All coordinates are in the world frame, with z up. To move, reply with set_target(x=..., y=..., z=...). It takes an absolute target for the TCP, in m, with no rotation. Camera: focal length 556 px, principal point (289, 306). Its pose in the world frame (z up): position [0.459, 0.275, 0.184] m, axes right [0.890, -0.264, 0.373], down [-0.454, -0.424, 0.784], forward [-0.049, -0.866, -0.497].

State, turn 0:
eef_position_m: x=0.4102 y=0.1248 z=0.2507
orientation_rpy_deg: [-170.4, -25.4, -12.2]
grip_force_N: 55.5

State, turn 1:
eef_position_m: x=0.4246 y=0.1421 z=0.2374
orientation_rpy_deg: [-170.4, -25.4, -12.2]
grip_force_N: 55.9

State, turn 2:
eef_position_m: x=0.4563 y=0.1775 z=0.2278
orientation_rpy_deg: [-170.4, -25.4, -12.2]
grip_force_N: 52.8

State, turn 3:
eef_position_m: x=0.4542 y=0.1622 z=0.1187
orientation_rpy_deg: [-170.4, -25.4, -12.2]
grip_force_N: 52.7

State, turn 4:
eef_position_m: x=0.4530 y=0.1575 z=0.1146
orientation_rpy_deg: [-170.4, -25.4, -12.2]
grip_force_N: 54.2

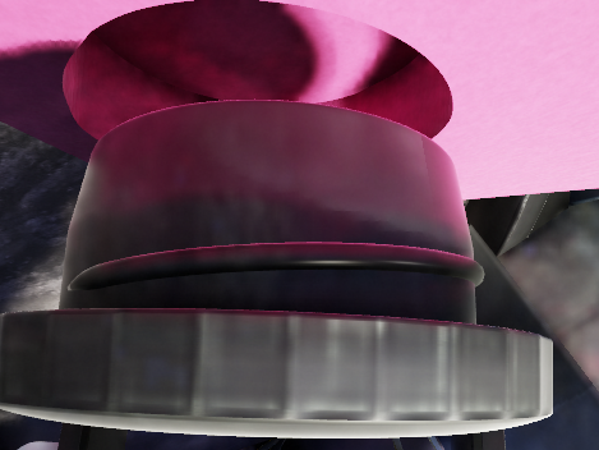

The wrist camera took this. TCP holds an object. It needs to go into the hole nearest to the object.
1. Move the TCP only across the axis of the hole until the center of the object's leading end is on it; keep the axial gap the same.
set_target(x=0.4487, y=0.1538, z=0.1107)
